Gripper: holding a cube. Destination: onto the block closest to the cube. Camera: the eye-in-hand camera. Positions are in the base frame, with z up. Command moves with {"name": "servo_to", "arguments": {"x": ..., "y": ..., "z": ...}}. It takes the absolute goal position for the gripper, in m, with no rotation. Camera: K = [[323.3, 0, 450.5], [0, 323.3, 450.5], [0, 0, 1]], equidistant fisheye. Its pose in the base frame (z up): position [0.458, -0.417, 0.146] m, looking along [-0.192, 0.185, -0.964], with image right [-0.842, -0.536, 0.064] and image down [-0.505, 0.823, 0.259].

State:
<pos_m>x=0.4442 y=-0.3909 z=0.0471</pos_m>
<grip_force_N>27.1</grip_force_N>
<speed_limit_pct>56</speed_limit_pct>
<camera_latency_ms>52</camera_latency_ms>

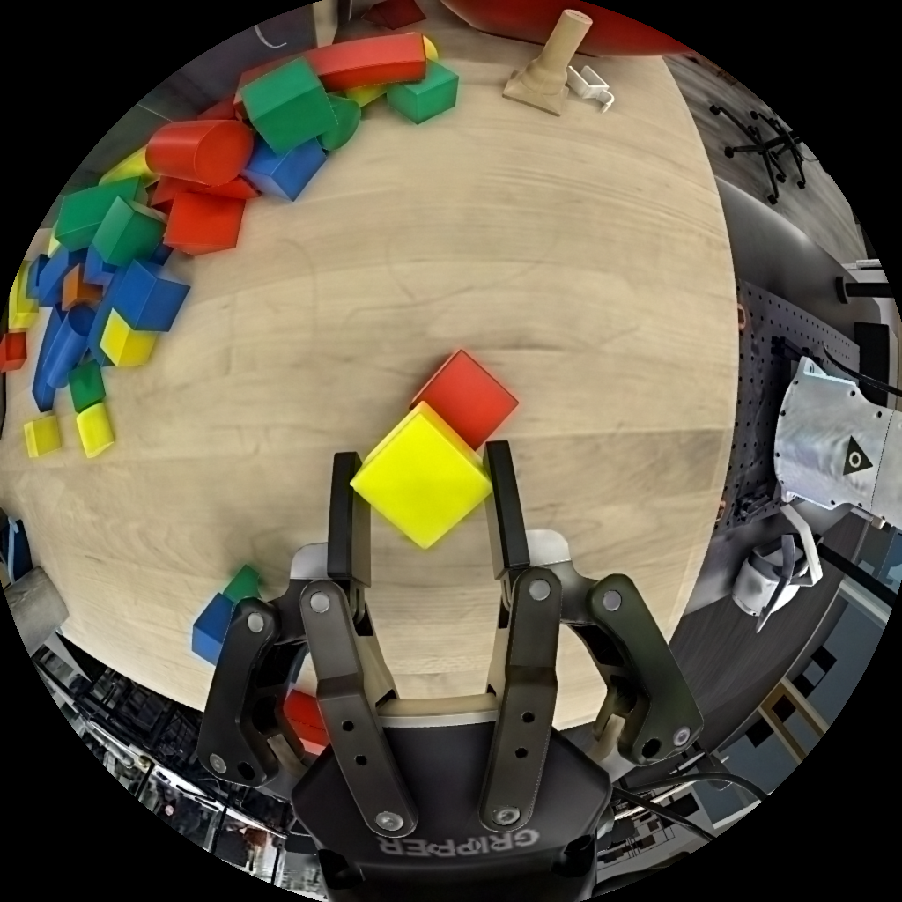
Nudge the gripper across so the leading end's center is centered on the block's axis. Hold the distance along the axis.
{"name": "servo_to", "arguments": {"x": 0.4412, "y": -0.4140, "z": 0.0471}}
